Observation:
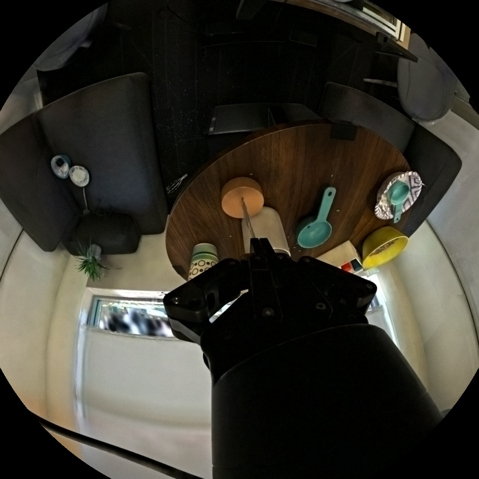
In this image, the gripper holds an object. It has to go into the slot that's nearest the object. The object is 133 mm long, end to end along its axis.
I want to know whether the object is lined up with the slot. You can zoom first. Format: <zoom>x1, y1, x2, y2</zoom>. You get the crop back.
<zoom>140, 140, 310, 310</zoom>
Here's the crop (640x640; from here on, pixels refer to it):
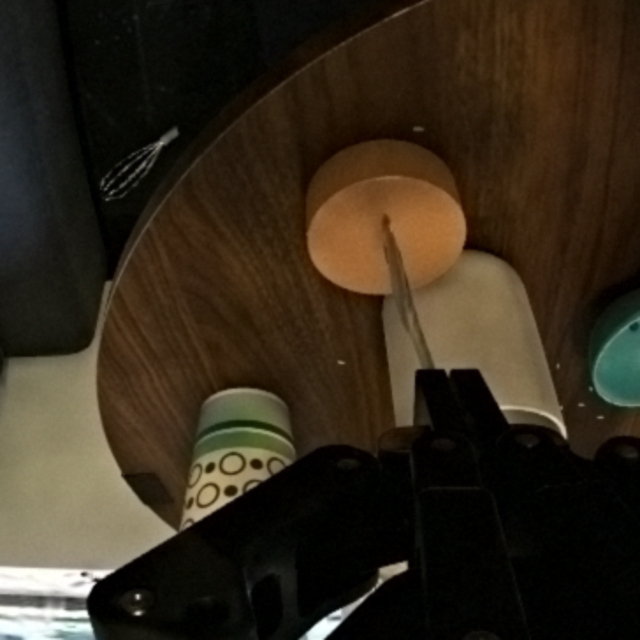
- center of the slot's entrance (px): [387, 240]
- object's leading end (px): [391, 260]
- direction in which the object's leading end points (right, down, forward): [-0.09, -0.48, 0.87]
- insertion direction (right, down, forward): [-0.09, -0.80, 0.59]
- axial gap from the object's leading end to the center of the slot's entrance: 35.9 mm
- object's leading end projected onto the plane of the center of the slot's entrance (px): [382, 202]
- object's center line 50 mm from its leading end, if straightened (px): [406, 361]

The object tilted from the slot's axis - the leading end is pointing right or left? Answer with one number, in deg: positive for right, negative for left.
-4

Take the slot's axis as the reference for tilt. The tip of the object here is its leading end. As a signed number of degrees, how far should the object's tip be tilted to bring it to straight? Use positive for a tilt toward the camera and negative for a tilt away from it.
+24°

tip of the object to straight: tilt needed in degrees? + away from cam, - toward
-24°

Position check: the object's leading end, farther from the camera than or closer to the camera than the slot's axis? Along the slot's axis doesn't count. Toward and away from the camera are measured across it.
closer

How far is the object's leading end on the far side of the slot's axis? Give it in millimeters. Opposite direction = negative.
-22.6
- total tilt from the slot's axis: 25°
